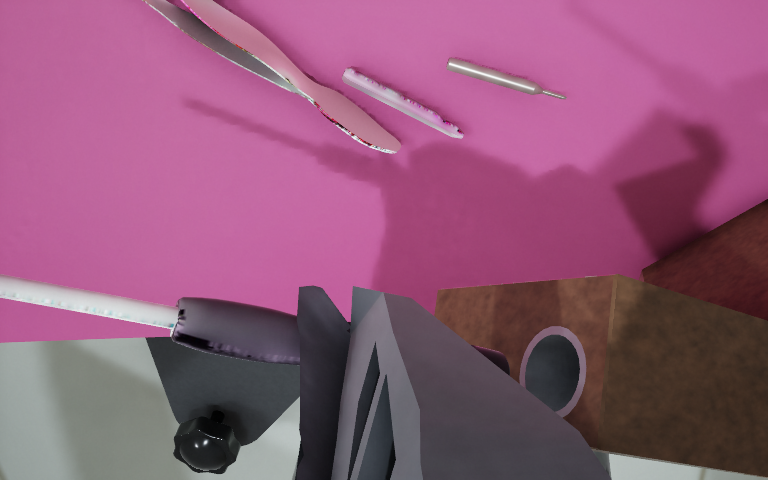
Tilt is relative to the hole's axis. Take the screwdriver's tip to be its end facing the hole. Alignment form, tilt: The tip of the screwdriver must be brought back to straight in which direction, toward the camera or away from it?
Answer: The tip must be brought back 6° away from the camera.
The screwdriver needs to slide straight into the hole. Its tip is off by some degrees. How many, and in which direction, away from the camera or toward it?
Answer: 6 degrees, toward the camera.
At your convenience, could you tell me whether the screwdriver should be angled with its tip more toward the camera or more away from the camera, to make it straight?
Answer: Away
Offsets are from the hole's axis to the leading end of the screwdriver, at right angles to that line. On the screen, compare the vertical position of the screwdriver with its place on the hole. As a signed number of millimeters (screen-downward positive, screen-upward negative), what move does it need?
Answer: -2.1 mm
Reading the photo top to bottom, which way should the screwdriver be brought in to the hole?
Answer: Toward the top
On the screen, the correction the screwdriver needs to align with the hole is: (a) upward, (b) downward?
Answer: (a) upward
